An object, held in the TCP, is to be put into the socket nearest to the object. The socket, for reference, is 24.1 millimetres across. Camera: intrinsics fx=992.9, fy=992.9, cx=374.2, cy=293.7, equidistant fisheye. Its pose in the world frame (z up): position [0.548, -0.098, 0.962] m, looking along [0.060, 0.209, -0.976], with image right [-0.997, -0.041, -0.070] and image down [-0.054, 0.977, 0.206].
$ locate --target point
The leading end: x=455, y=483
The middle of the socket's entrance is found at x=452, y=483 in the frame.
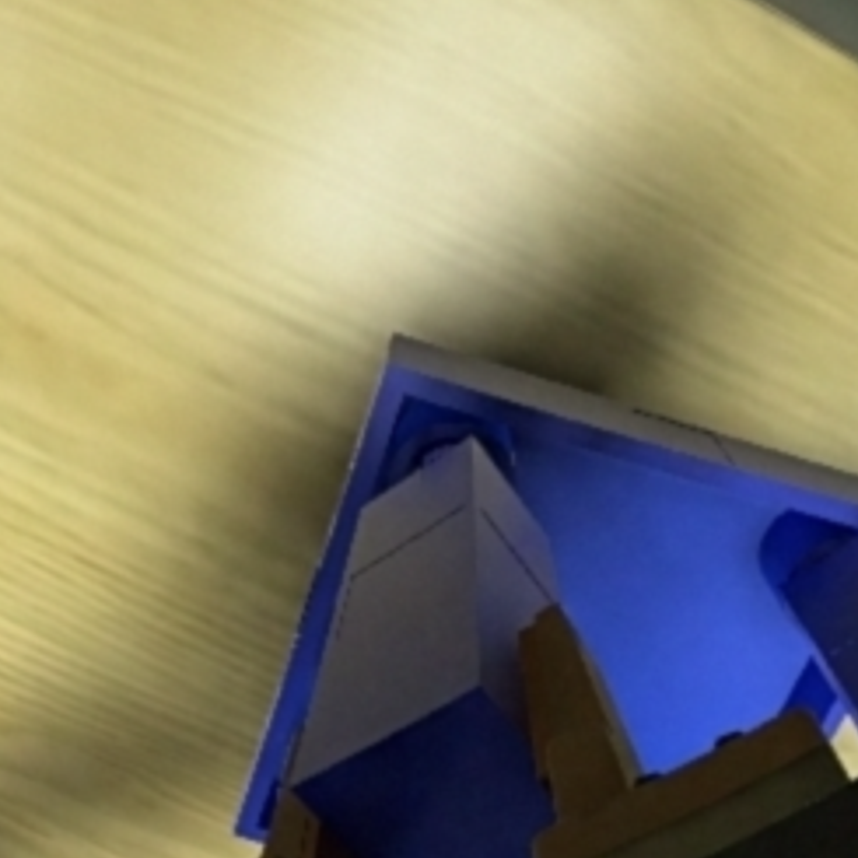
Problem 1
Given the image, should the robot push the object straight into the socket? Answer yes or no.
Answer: No. Tilt the object's back end 2.1° away from the camera, pivoting on its leading end. Shift the object 0.6 mm left and 1.8 mm away from the camera. Then slide it straight in.

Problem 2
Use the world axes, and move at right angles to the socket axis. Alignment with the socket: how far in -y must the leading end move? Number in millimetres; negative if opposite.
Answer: -1.9

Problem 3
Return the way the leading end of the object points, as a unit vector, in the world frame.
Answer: [-0.02, 0.04, -1.00]

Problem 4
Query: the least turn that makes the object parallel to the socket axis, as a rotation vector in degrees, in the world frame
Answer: [-2, -1, 0]

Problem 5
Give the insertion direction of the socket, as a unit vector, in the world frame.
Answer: [0.00, 0.00, -1.00]
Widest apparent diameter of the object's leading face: 85 px
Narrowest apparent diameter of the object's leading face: 77 px
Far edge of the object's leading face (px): x=455, y=522
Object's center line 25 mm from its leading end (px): x=454, y=523
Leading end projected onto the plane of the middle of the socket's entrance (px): x=455, y=476
